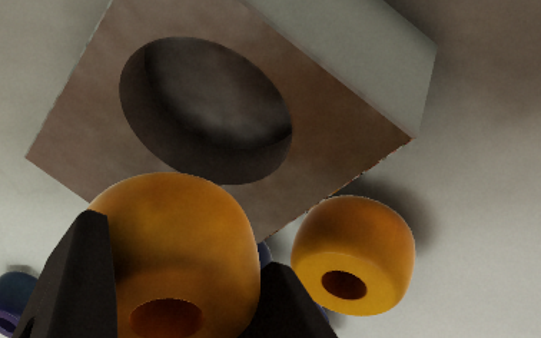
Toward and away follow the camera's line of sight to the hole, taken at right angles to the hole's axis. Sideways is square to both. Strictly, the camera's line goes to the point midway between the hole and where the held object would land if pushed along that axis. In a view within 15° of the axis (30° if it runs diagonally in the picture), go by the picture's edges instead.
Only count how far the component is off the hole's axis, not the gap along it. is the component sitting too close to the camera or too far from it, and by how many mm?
too far from the camera, 4 mm

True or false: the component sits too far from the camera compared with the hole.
True

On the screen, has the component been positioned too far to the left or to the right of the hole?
It has been positioned too far to the right.

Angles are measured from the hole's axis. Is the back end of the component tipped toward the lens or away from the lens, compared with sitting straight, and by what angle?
Toward the lens, 12°

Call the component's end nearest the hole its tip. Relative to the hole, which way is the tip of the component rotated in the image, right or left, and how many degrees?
Left, 23 degrees
